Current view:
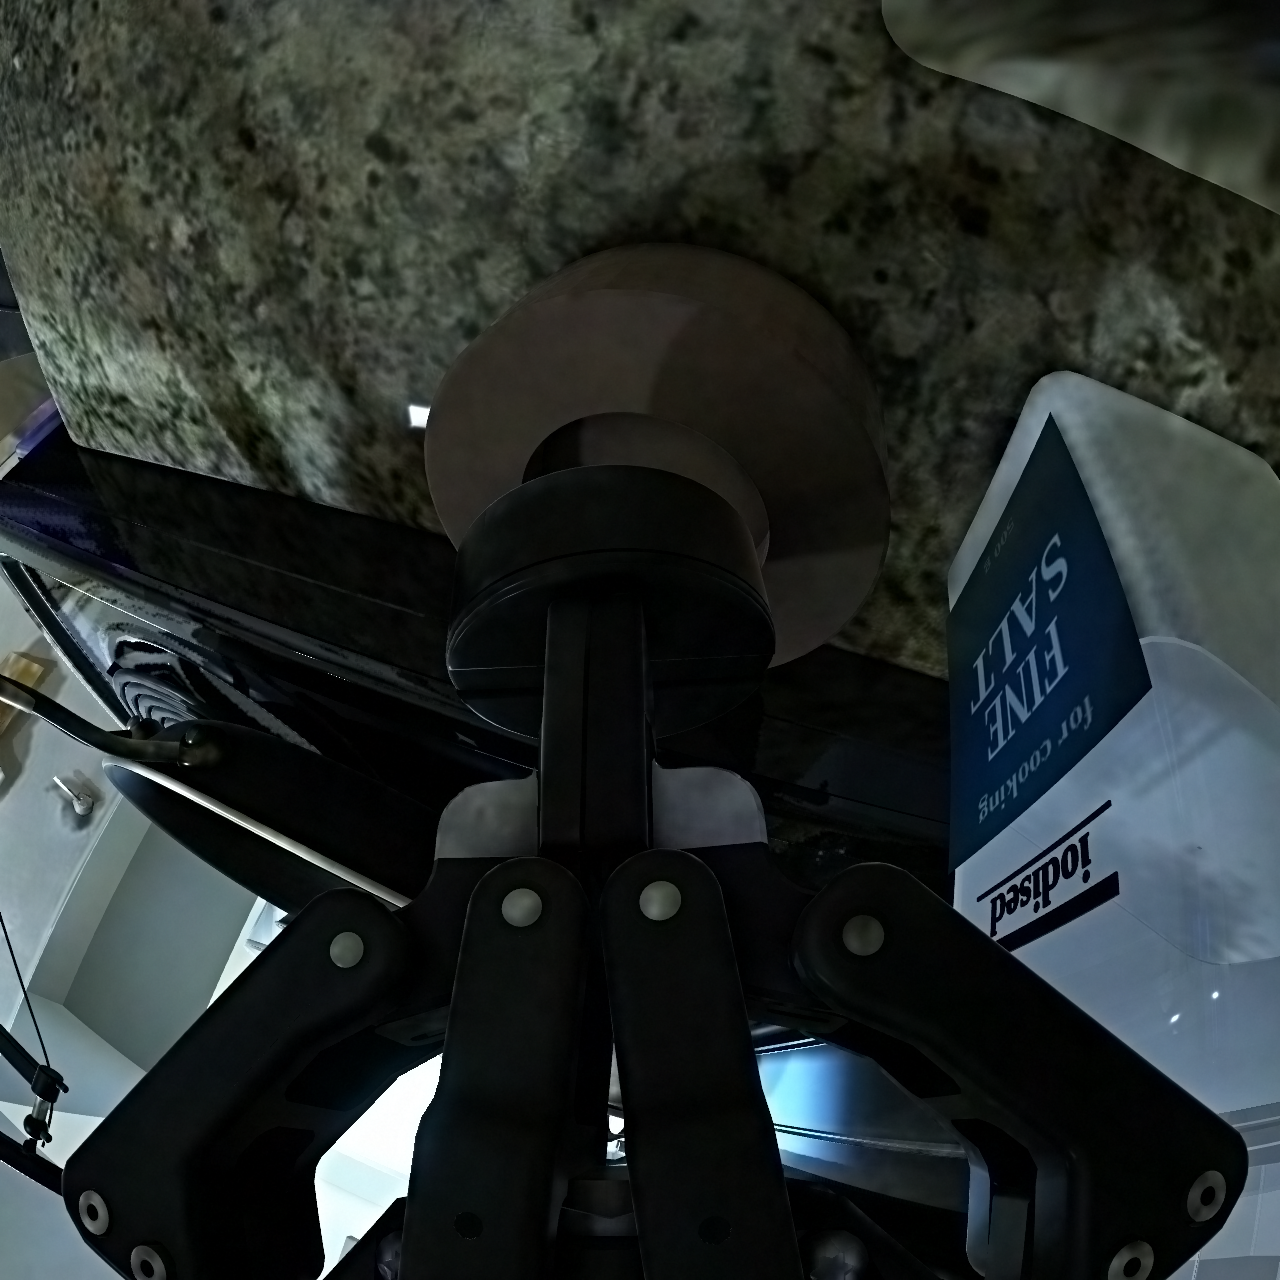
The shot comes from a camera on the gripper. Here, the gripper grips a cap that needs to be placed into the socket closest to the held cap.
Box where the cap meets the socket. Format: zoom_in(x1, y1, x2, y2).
zoom_in(430, 260, 940, 770)
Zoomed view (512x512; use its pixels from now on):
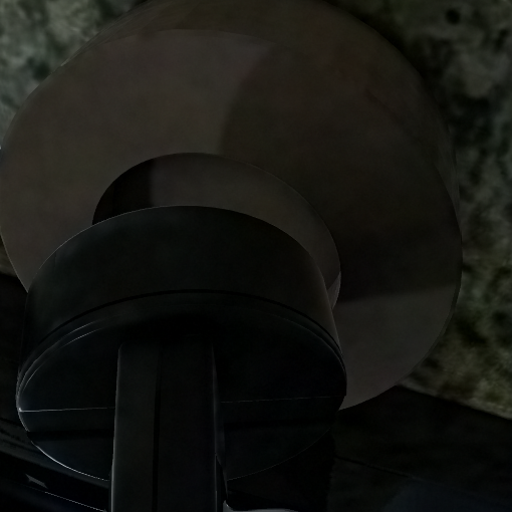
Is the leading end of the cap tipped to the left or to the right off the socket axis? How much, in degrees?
left, 21°
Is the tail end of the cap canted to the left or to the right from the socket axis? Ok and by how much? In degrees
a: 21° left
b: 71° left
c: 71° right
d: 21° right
d
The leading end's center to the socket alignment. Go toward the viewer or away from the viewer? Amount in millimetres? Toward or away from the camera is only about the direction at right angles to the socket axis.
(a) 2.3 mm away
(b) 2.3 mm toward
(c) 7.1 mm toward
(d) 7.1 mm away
d
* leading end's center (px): (176, 317)
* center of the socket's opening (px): (211, 266)
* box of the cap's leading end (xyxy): [26, 202, 325, 397]
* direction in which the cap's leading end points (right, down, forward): [-0.09, -0.83, 0.55]
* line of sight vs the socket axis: 42°
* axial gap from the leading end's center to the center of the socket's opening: 24.2 mm
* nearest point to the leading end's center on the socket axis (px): (178, 345)
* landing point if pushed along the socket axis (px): (210, 238)
